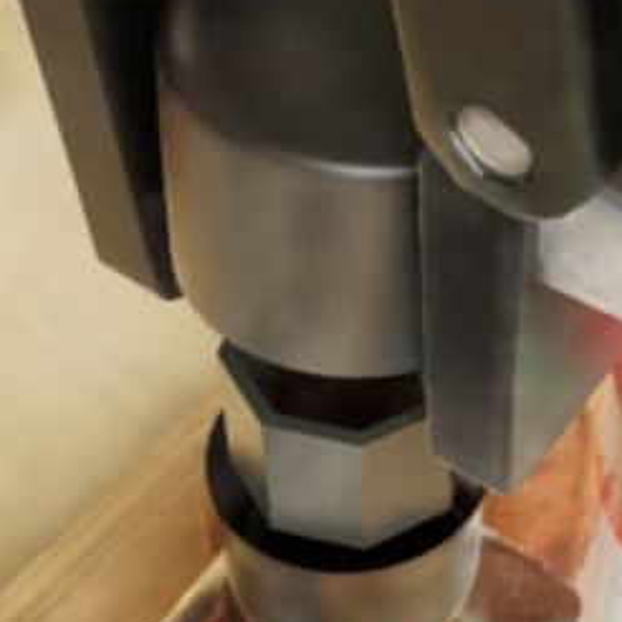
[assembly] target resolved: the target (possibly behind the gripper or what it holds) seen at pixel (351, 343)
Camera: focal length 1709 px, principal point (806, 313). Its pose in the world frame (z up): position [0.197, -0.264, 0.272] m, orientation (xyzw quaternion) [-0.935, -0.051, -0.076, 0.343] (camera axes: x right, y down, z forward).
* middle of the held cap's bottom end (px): (355, 247)
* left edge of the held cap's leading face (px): (169, 243)
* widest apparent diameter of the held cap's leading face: 359 px
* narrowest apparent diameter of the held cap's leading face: 245 px
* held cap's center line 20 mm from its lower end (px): (368, 35)
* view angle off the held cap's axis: 45°
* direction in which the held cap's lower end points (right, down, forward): [-0.23, 0.68, 0.70]
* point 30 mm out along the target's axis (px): (342, 84)

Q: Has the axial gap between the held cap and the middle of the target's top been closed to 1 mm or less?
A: no
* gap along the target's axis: 18.9 mm
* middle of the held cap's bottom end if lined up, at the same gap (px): (346, 190)
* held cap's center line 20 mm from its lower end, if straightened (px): (349, 46)

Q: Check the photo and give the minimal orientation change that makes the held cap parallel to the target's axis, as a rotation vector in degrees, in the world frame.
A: [4, -3, 0]

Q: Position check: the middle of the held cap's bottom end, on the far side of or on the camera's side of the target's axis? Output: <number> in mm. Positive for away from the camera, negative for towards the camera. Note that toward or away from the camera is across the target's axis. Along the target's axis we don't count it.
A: -5.8

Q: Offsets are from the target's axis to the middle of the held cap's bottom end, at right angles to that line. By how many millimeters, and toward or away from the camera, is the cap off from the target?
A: 5.8 mm toward the camera.

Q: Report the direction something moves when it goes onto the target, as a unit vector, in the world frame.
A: [0.00, 0.00, -1.00]

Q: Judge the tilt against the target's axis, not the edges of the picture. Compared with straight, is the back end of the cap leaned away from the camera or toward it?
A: Away from the camera

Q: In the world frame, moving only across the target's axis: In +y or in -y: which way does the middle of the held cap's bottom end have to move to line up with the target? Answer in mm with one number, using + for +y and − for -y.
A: 5.5
